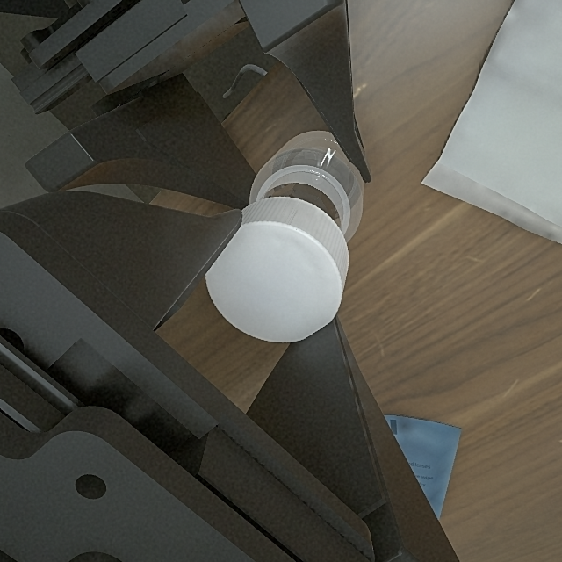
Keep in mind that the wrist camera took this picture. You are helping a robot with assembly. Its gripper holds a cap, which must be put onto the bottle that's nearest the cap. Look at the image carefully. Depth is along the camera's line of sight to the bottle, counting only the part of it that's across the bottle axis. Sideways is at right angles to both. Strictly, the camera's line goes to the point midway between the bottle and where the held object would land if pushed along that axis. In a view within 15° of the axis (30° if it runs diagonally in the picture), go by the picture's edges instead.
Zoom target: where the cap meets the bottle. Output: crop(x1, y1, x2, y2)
crop(180, 150, 370, 340)
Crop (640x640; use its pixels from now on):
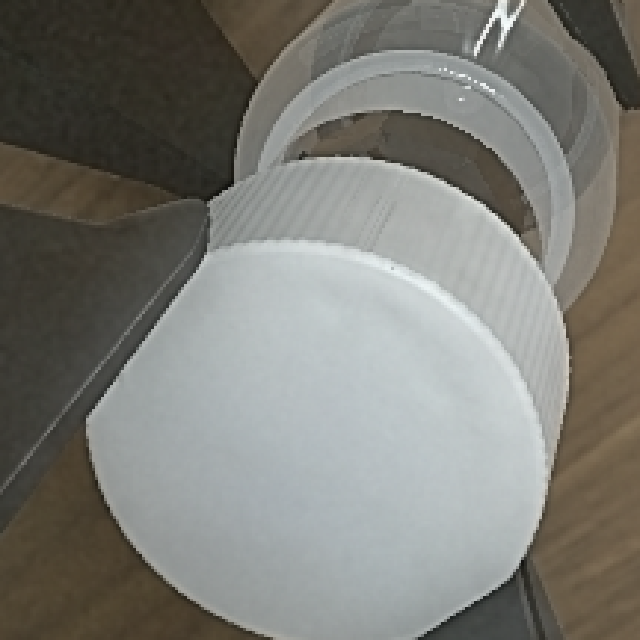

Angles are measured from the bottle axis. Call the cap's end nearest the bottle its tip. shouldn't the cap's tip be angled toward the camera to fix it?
no

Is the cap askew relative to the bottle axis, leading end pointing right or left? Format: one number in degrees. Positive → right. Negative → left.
1

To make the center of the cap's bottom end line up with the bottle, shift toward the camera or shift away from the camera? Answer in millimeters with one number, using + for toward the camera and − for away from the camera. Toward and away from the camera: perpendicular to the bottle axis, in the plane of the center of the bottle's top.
-1.9

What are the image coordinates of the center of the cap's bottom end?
(356, 358)

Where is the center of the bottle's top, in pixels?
(393, 254)

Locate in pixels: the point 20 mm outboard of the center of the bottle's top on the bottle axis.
(364, 323)

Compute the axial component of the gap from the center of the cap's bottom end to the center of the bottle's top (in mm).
32.1 mm

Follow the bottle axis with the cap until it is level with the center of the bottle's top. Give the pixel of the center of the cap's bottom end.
(405, 241)

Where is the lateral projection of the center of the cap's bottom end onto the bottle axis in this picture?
(342, 373)
